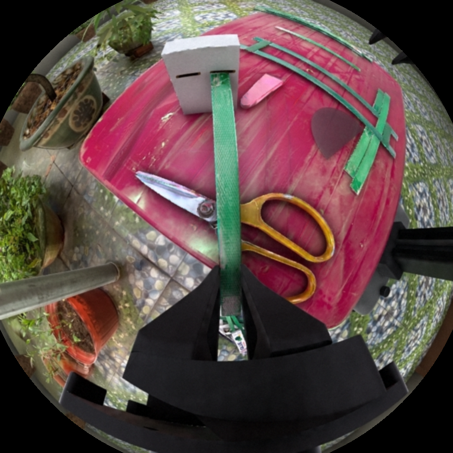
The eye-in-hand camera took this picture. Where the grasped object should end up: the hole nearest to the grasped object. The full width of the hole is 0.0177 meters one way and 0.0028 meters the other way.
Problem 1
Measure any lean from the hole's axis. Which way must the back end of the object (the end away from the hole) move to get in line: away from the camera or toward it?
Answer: Toward it

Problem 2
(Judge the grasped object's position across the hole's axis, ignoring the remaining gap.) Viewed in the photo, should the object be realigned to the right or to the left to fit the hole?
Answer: Right

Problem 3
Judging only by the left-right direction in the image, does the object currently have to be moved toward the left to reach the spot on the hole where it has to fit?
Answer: No

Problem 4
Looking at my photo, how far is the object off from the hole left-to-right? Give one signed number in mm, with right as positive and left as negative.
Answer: -2.6 mm
